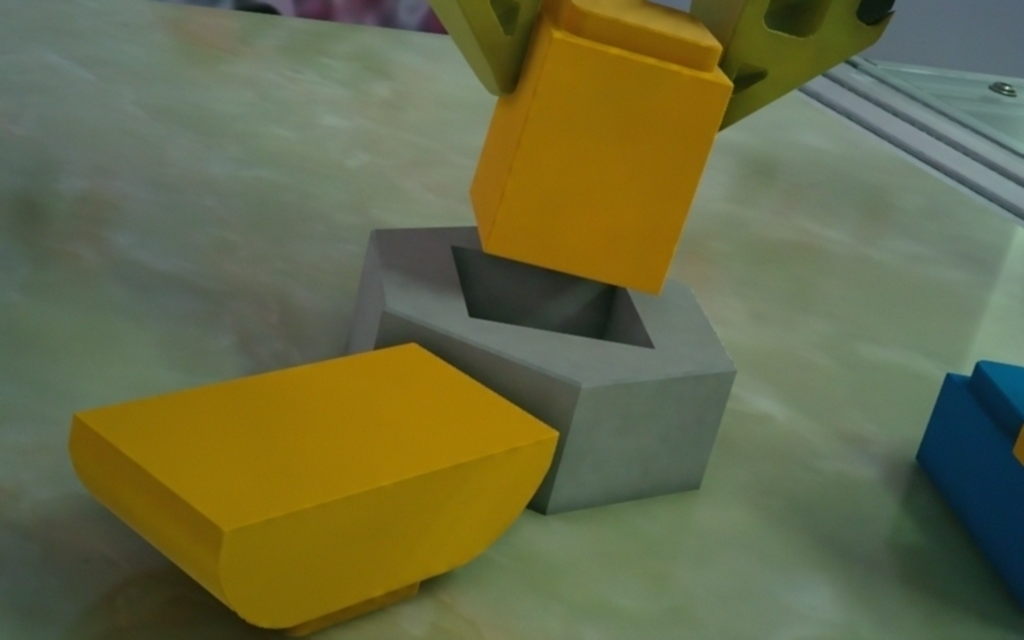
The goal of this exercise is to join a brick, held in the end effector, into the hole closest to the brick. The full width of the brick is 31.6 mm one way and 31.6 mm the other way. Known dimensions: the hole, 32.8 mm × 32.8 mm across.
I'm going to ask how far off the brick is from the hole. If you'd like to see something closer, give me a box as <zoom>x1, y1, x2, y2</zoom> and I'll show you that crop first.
<zoom>320, 0, 930, 610</zoom>
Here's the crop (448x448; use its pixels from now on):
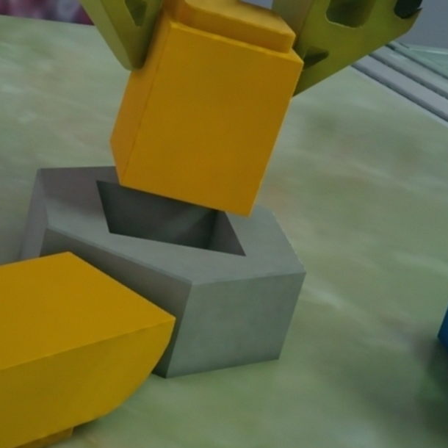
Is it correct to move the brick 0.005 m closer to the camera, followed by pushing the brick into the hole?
No. Tilt the brick's top 3° left, pivoting on its leading end. Then make that move, and push it straight in.
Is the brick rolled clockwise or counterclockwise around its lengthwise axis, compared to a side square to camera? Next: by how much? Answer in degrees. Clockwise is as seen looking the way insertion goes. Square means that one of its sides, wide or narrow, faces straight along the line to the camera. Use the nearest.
13° counterclockwise
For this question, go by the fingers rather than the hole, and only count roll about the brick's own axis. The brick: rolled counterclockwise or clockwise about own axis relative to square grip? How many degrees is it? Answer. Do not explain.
1° clockwise
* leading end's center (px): (176, 178)
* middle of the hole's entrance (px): (168, 216)
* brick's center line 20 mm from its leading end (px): (202, 101)
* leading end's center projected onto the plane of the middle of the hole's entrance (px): (168, 209)
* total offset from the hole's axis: 0.005 m
